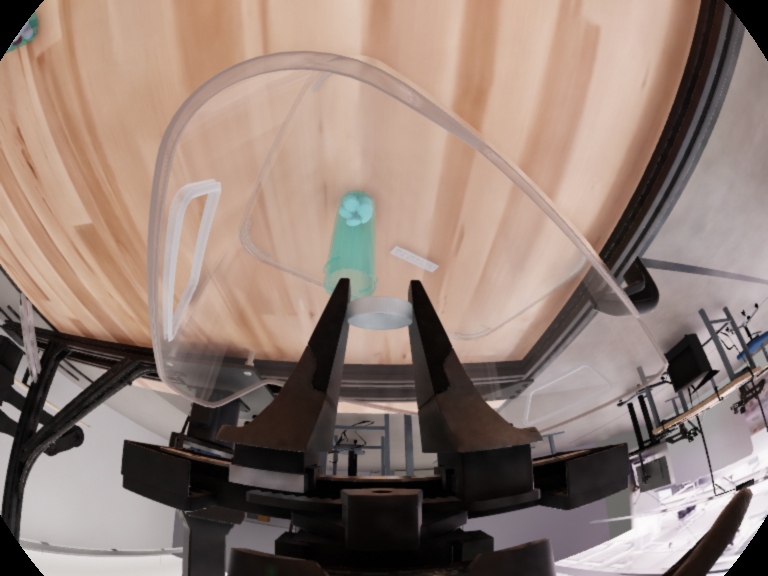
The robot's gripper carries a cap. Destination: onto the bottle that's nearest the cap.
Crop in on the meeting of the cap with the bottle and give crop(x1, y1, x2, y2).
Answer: crop(290, 210, 470, 390)
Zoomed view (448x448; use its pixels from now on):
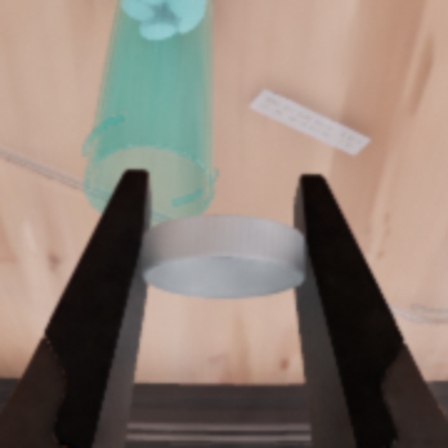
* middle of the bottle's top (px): [148, 190]
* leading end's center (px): [223, 240]
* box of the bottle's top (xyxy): [83, 143, 214, 230]
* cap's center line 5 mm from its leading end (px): [223, 270]
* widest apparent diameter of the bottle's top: 131 px
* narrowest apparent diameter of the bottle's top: 85 px
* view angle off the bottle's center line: 49 deg
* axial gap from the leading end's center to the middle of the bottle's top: 11.1 mm
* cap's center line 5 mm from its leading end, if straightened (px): [223, 266]
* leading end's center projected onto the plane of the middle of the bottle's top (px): [223, 189]

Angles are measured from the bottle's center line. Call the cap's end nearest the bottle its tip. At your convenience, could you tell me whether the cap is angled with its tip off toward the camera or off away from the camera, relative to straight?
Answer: Toward

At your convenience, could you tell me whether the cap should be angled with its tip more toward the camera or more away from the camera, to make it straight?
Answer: Away

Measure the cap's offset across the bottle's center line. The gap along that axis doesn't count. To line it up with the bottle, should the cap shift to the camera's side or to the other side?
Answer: the other side

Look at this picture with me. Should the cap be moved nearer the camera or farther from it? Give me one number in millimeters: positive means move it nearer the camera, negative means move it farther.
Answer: -1.0 mm

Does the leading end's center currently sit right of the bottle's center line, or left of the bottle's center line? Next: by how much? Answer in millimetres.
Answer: right, 12.9 mm

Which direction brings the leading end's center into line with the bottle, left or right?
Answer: left
